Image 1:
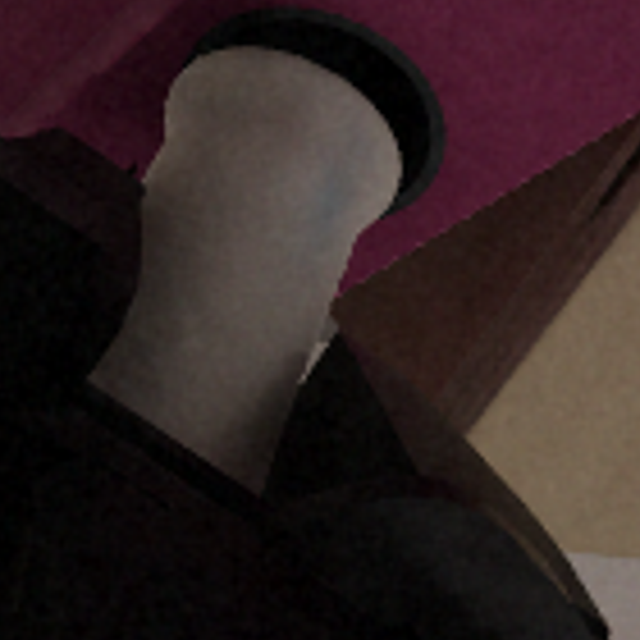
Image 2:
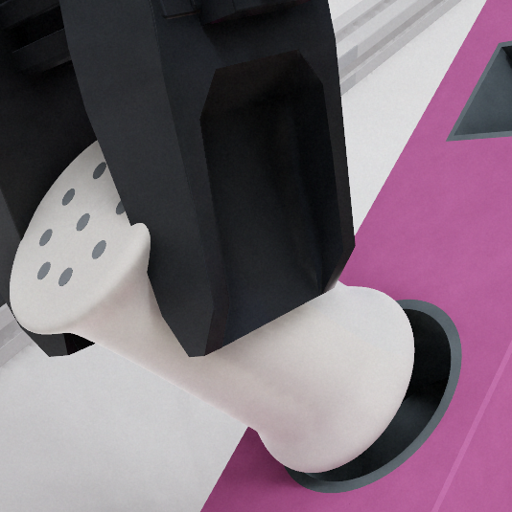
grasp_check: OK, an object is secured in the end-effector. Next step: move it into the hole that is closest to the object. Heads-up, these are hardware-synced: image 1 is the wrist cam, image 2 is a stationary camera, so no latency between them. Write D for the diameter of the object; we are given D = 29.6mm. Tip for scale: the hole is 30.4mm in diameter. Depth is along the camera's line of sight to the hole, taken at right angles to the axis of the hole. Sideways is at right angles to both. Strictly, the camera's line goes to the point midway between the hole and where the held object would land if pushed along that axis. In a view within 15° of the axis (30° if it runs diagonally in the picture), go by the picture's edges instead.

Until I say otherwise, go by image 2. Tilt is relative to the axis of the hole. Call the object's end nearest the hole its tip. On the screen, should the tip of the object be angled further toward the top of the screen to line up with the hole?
No
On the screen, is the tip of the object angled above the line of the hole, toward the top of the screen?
Yes
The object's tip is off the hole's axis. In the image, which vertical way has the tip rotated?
Up
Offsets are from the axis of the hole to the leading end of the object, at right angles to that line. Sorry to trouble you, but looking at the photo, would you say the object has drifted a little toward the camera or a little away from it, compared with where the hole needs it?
away
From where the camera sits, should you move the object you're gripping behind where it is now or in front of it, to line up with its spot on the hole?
In front
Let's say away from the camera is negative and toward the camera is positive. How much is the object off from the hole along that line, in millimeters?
-1 mm
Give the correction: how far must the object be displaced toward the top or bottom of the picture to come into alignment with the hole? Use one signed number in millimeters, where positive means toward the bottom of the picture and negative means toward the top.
-2 mm
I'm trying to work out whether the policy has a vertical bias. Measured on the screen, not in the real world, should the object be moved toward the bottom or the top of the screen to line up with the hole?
Top
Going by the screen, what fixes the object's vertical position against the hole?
Bring it higher
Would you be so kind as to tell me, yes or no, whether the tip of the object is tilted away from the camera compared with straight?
Yes
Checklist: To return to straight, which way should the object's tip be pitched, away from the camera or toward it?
The tip should be pitched 4° toward the camera.
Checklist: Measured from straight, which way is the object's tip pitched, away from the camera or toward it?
The tip is pitched 4° away from the camera.
